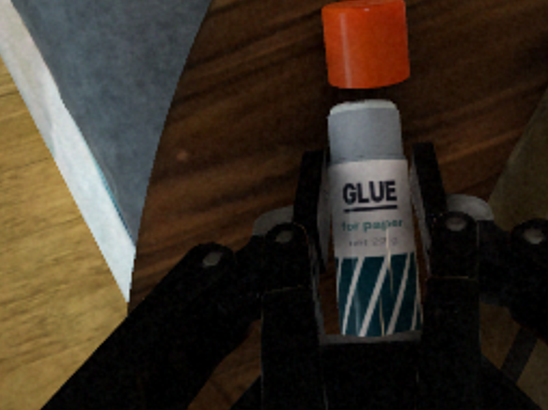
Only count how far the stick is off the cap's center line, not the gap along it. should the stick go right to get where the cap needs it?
yes

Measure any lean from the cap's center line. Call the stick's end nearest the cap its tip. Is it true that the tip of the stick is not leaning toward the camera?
Yes

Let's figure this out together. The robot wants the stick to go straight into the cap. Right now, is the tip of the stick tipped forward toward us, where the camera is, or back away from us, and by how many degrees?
Back away from us, 26.4 degrees.
